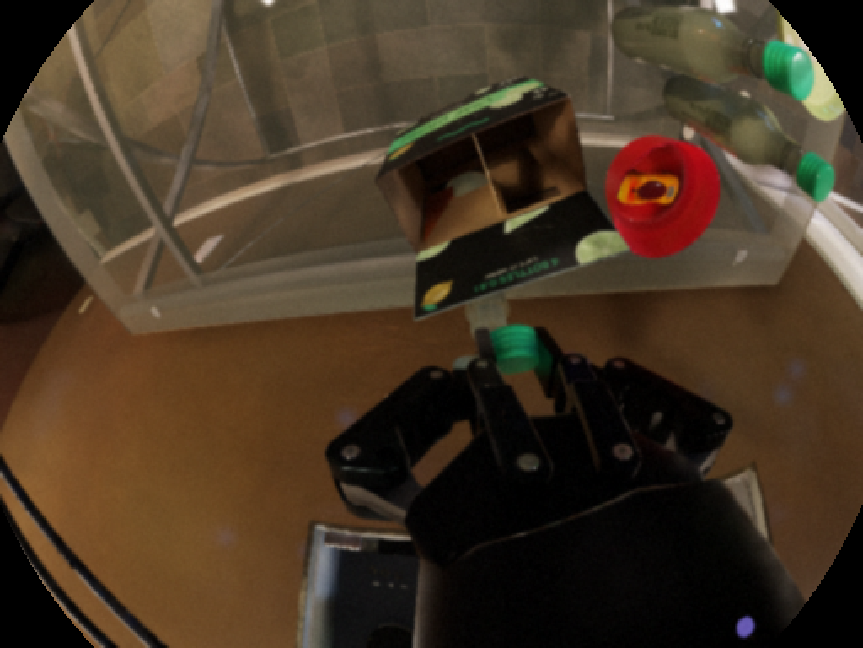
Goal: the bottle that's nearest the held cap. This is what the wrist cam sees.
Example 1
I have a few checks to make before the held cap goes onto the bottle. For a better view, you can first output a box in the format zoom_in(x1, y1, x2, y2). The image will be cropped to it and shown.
zoom_in(430, 250, 600, 420)
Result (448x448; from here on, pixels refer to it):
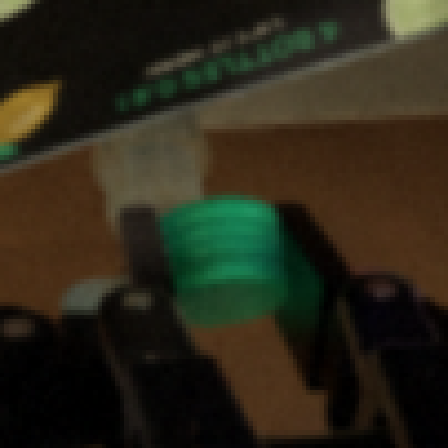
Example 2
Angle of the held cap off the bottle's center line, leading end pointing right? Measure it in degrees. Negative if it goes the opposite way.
1.5
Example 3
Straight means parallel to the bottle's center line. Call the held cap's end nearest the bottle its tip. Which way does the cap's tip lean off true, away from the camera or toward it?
Toward
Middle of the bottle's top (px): (158, 219)
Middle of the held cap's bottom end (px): (215, 225)
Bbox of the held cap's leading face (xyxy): [149, 193, 279, 253]
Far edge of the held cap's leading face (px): (217, 252)
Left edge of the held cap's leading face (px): (149, 233)
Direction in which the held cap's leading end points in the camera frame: [0.00, -0.88, 0.48]
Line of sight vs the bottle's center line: 51.2 deg
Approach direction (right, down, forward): [0.03, -0.76, 0.65]
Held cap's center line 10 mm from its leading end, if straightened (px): (221, 266)
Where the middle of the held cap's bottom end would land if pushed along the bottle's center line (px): (212, 209)
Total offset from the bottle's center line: 11 mm
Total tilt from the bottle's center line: 12.5 deg
